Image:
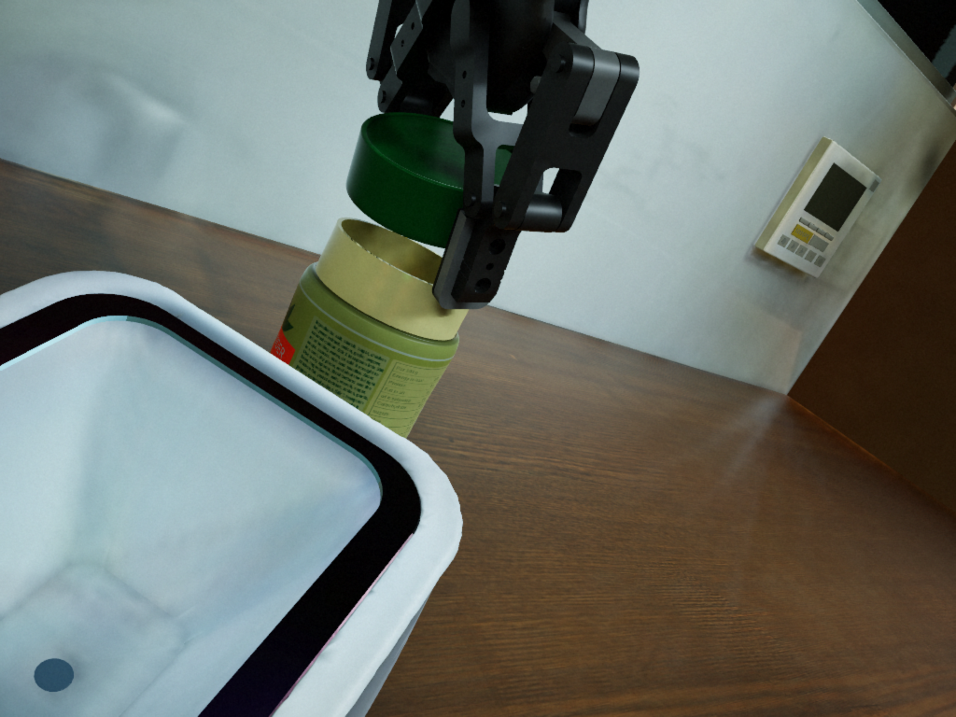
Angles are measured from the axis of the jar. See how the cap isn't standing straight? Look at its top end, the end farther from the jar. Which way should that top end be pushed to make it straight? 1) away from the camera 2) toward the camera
1
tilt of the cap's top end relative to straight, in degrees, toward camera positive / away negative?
+16°
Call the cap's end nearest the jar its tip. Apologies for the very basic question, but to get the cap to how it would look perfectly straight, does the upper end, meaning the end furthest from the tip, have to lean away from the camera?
Yes
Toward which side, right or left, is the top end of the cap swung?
left
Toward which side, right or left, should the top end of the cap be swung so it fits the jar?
right
